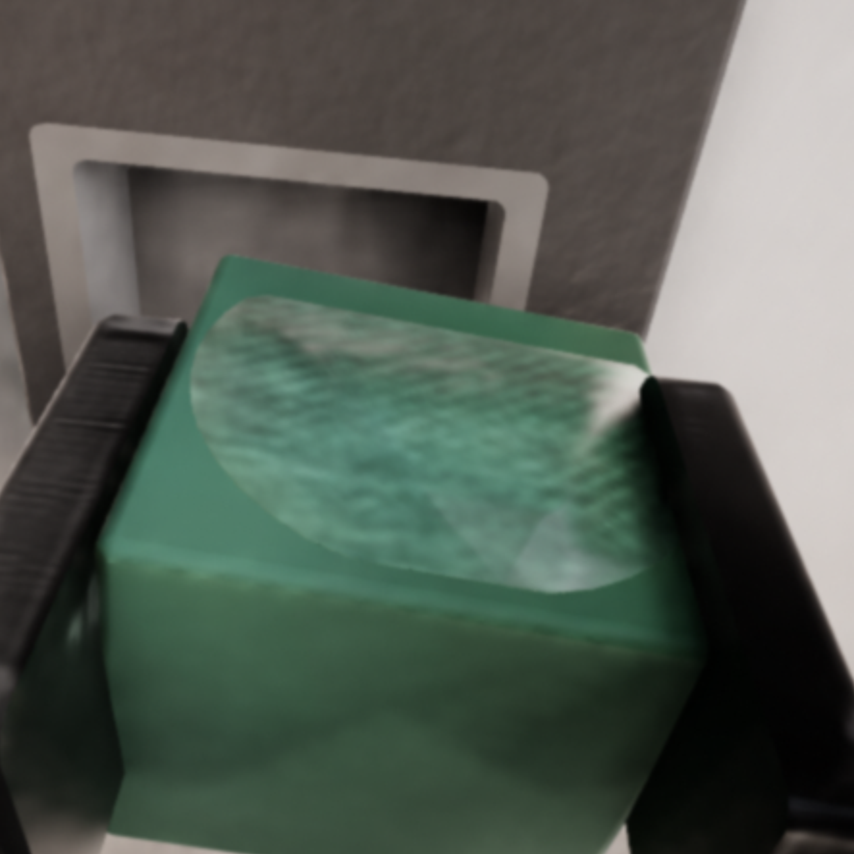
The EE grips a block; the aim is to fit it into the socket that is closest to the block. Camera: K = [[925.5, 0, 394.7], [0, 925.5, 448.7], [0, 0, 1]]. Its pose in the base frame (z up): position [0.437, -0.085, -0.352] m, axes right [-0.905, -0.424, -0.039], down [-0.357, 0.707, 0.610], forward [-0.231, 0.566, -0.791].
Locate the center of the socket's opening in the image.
[287, 341]

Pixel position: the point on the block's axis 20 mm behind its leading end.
[390, 583]

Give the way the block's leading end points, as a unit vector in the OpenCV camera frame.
[0.05, -0.62, 0.78]

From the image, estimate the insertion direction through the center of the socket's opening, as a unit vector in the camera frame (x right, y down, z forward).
[0.04, -0.61, 0.79]

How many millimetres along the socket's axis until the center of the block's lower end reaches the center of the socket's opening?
16 mm

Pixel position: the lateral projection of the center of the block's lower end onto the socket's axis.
[265, 425]

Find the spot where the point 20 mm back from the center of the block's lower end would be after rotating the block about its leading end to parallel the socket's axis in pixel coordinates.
[393, 581]

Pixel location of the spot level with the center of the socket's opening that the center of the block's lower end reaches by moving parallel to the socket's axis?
[406, 345]

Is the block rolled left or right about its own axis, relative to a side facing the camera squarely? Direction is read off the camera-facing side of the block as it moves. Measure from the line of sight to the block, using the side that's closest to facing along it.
Right

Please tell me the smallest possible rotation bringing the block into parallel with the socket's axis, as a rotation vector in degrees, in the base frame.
[1, 0, 0]

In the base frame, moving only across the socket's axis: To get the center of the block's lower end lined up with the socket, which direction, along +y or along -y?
+y

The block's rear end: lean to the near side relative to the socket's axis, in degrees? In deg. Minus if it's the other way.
-1

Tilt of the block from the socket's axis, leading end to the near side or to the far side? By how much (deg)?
1° to the near side

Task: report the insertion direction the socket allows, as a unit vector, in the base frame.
[0.00, 0.00, -1.00]

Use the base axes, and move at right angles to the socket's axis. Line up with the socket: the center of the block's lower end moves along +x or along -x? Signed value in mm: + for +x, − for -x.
12

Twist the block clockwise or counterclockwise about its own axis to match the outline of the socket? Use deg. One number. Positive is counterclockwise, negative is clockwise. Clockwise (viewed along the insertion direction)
6

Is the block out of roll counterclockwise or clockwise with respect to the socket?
Clockwise

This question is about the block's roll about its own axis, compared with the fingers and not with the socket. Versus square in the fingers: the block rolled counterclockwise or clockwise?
Clockwise

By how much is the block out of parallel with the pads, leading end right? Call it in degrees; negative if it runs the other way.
0

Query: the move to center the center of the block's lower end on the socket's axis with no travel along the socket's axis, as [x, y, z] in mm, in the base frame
[12.0, 5.4, 0.0]
